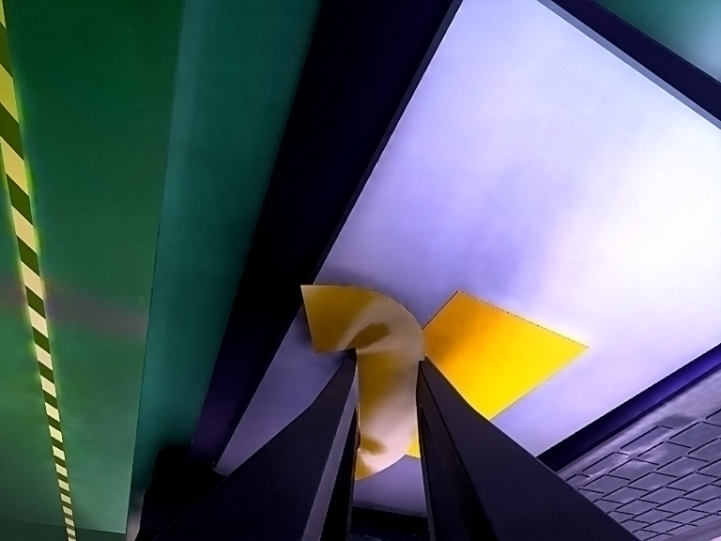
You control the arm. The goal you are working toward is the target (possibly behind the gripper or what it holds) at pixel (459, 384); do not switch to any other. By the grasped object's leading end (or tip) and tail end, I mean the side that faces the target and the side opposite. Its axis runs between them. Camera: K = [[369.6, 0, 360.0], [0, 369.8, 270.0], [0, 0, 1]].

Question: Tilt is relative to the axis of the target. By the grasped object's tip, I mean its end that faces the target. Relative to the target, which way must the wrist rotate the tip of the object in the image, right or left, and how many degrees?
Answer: Right, 6 degrees
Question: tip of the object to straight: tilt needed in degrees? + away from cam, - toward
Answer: +2°
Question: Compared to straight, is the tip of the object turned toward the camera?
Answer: Yes
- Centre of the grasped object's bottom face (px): (375, 399)
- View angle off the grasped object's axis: 59°
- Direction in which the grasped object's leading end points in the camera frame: [-0.12, -0.63, 0.77]
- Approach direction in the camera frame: [-0.01, -0.62, 0.79]
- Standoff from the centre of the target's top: 4.6 mm
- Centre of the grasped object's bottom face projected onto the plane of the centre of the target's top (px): (374, 387)
